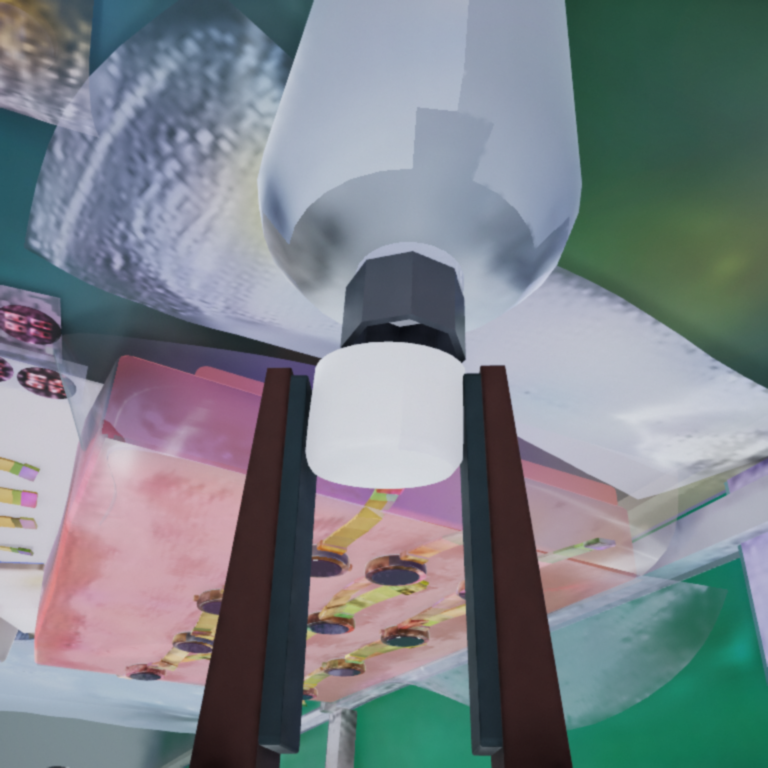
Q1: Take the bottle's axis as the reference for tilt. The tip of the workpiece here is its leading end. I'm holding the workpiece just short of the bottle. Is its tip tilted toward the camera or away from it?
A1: Toward the camera.

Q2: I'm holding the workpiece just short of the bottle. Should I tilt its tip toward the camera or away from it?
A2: Away from the camera.

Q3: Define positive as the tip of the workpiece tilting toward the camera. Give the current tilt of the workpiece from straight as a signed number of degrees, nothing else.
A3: 11

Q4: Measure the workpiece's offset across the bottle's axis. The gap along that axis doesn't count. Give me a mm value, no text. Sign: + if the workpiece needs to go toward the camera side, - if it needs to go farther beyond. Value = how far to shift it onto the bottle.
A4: 2.1

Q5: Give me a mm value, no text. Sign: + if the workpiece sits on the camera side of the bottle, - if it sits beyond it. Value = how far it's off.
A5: -2.1

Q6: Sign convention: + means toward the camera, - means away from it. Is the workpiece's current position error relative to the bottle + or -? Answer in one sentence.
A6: The error is -.

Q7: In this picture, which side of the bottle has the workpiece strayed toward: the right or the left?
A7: It has strayed toward the left.

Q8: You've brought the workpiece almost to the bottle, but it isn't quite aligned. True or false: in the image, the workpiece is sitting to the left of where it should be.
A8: True

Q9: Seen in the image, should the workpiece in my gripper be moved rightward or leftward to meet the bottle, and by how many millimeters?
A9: Rightward, 2.4 mm
